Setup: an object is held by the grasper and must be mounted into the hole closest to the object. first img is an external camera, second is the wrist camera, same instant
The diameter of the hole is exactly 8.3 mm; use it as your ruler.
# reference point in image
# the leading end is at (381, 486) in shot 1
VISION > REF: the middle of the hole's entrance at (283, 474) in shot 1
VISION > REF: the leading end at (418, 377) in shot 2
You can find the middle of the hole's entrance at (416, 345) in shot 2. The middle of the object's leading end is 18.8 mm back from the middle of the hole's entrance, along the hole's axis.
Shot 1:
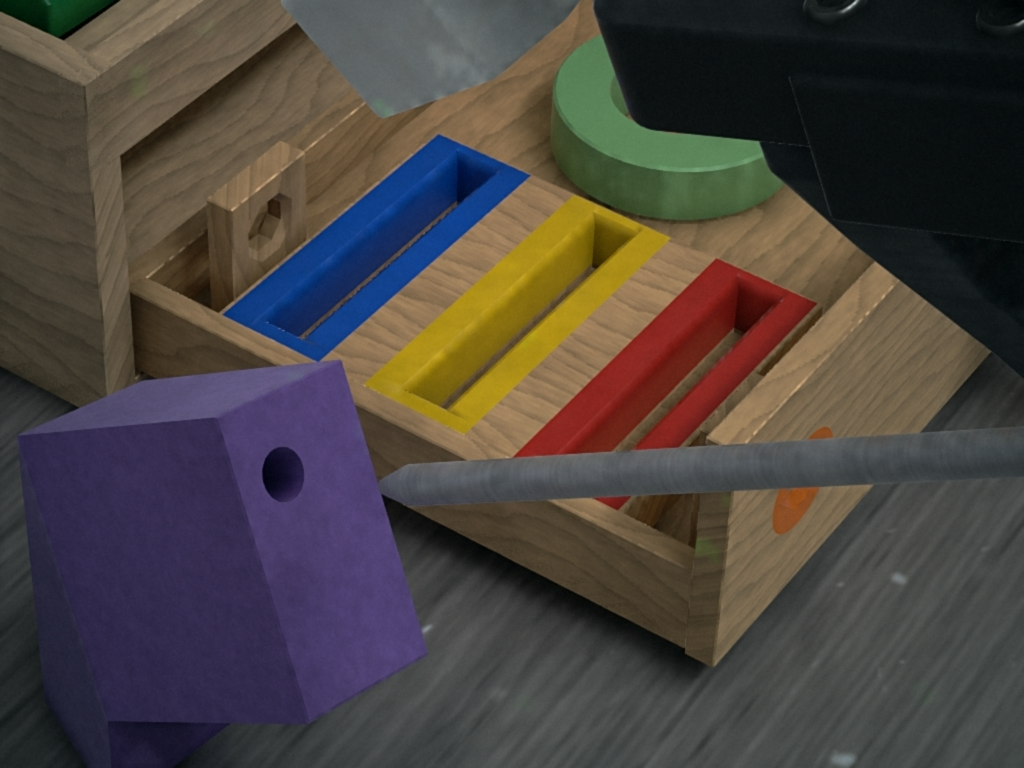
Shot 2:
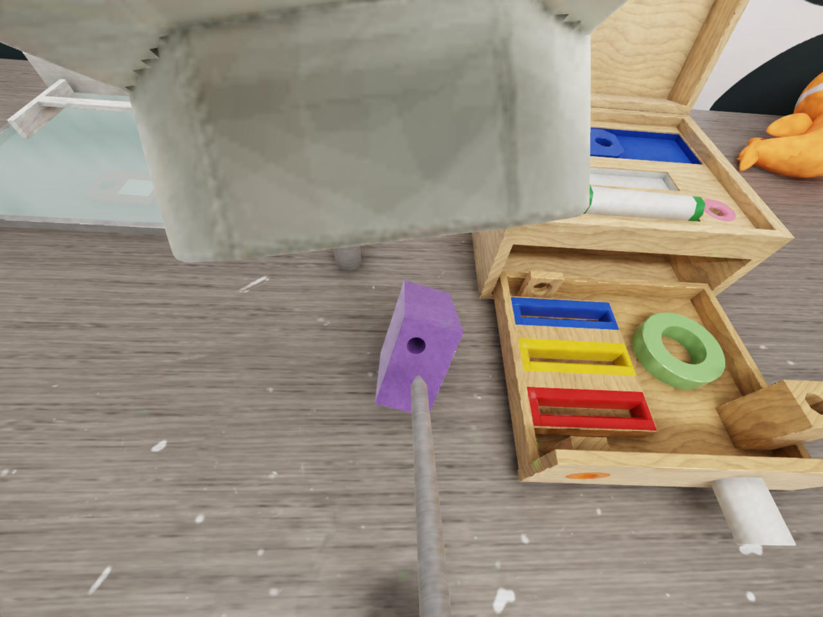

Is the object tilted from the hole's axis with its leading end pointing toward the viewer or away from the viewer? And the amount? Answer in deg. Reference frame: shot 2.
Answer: 0°
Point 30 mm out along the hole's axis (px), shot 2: (419, 387)
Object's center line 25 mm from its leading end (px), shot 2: (421, 422)
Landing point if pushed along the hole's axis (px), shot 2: (416, 352)
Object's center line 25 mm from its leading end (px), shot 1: (507, 480)
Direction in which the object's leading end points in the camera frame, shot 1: [-0.72, 0.06, 0.69]

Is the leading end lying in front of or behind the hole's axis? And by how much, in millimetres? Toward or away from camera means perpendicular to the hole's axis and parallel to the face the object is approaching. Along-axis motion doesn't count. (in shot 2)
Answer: 3.4 mm behind

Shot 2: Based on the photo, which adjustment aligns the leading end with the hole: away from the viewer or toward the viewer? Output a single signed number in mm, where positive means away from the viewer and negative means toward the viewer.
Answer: -3.4
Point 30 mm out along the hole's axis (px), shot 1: (424, 464)
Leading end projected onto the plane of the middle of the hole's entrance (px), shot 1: (294, 492)

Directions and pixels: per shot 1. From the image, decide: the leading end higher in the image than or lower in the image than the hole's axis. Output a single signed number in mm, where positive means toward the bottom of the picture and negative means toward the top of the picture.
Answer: 2.7

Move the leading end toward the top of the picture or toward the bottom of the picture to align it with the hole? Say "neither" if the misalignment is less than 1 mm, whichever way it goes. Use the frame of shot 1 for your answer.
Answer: Up
